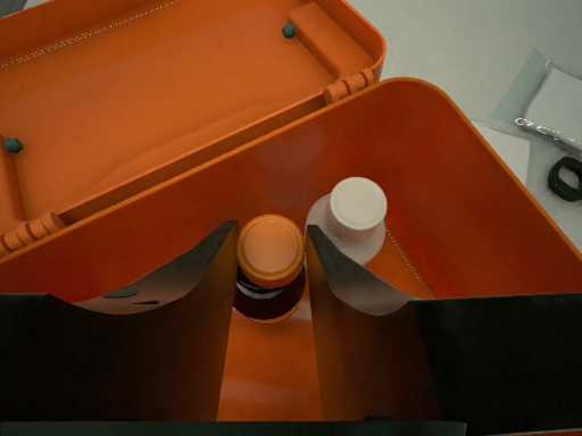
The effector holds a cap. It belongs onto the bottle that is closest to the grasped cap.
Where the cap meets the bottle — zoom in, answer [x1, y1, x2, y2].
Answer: [200, 180, 340, 320]
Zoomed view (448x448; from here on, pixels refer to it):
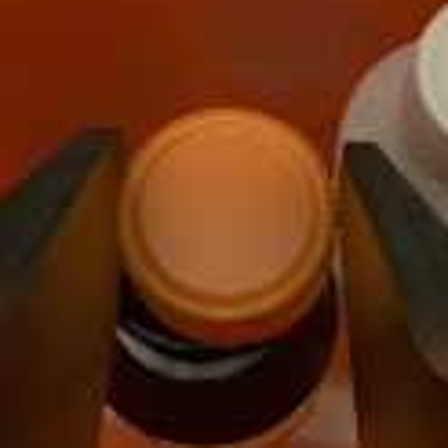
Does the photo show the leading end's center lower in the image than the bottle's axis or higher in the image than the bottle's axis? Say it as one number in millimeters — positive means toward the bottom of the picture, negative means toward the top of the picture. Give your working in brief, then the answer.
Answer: Leading end at (230, 239), bottle at (193, 263)
Gap along the axis ≈ 2.2 mm
Pushed straight on, it lands at (231, 243)
Its miss has a component of 21.0 px toward the top of the picture
Scale that way ≈ 6.98 px/mm
Offset = 21.0 / 6.98 = 3.0 mm
So: -3.0
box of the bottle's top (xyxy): [108, 181, 279, 349]
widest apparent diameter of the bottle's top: 172 px
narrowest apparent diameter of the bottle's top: 165 px
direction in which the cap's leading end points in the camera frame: [-0.01, 0.32, 0.95]
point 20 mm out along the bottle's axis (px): (183, 229)
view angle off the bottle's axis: 13°
